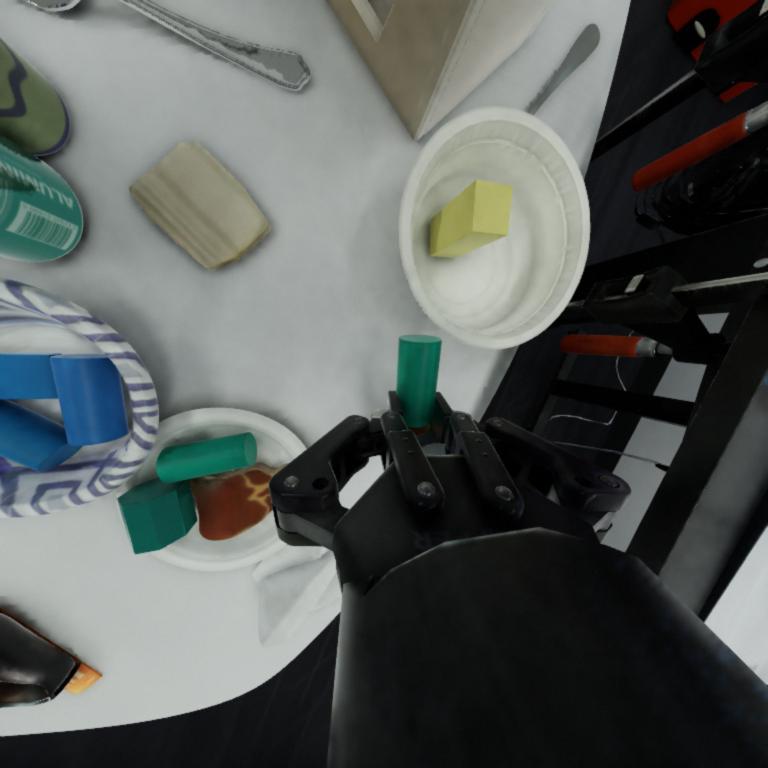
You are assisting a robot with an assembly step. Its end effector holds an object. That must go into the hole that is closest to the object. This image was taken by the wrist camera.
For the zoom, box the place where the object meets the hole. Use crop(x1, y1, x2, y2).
crop(340, 300, 490, 450)
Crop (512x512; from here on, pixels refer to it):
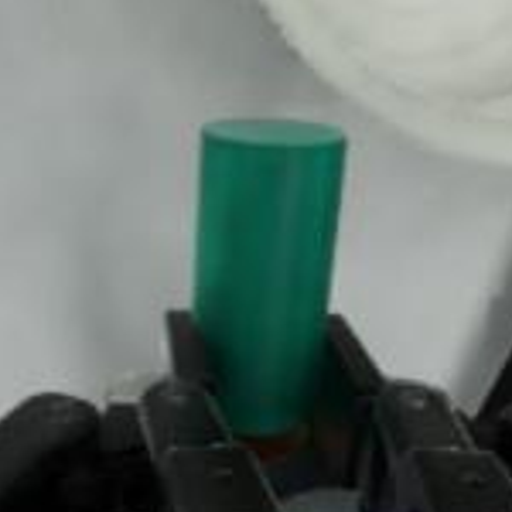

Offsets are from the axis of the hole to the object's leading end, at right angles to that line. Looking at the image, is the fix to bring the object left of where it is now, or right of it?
The fix is to bring it left.

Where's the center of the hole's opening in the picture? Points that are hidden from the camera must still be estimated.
[241, 418]

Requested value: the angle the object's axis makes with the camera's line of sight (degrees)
60°

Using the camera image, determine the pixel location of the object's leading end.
[251, 401]

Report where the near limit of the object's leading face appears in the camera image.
[250, 436]

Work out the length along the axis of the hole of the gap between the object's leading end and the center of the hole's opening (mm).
5.1 mm

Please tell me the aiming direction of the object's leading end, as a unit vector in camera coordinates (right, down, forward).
[-0.02, 0.93, 0.37]

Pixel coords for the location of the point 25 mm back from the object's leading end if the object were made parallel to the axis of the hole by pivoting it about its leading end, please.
[256, 301]

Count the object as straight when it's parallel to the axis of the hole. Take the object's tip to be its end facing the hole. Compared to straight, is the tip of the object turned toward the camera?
Yes

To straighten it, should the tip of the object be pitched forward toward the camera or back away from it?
The tip should be pitched back away from the camera.

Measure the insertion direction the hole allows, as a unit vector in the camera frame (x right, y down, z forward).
[0.01, 0.89, 0.46]

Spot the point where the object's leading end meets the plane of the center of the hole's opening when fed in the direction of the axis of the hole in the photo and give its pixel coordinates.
[250, 420]

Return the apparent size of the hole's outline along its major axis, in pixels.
131 px

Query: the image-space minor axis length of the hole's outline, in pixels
79 px

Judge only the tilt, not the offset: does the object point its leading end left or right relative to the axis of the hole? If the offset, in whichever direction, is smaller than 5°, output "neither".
neither
